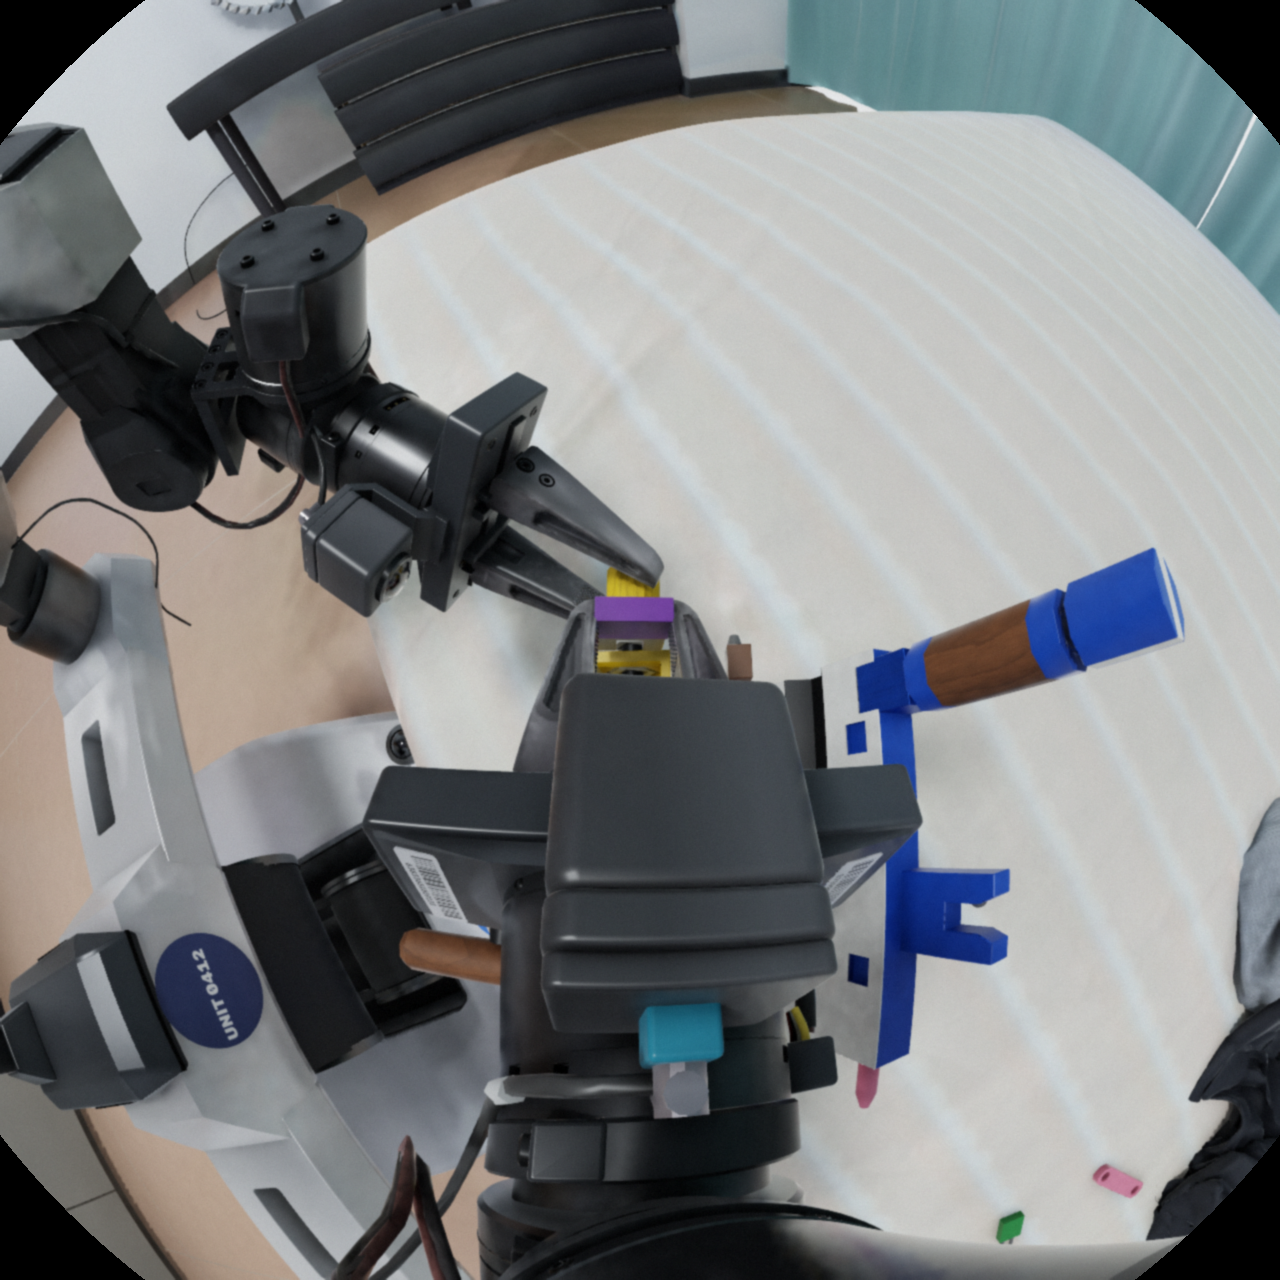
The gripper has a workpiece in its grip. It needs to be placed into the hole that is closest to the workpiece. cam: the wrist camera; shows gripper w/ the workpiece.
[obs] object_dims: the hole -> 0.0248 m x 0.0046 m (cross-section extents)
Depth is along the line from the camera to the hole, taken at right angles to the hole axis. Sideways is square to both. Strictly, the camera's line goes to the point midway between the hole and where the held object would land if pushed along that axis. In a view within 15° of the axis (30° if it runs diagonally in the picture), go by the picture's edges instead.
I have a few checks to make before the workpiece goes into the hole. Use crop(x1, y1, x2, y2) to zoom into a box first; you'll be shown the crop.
crop(580, 580, 710, 710)
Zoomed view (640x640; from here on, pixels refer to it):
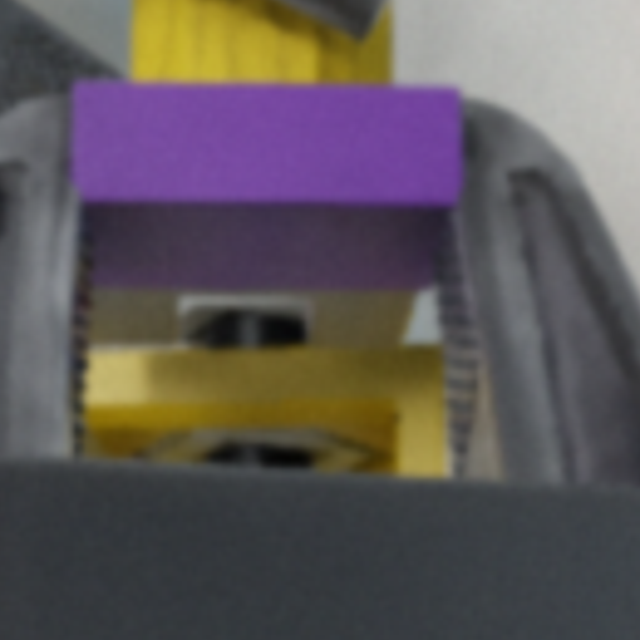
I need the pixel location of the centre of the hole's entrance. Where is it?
(238, 444)
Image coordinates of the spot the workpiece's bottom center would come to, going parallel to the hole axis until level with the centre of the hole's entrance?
(251, 361)
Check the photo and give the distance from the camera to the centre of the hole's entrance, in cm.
21.4 cm
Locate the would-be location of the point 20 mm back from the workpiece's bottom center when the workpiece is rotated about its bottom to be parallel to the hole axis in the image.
(203, 255)
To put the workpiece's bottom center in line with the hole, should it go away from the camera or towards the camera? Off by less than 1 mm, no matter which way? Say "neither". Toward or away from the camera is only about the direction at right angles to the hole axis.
Towards
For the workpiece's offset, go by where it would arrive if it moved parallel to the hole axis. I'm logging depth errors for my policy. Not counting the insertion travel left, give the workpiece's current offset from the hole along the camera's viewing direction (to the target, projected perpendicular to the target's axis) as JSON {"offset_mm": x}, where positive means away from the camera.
{"offset_mm": 5.6}
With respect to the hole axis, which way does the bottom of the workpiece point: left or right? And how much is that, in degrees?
9° left
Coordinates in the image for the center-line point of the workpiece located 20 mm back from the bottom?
(251, 254)
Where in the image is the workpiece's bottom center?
(239, 335)
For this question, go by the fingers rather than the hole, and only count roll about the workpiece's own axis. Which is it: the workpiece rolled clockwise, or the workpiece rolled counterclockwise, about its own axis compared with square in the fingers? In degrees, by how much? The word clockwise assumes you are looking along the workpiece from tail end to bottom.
1° counterclockwise
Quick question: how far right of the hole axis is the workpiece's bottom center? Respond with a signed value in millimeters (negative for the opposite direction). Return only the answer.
3.8
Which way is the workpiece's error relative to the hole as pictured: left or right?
Right
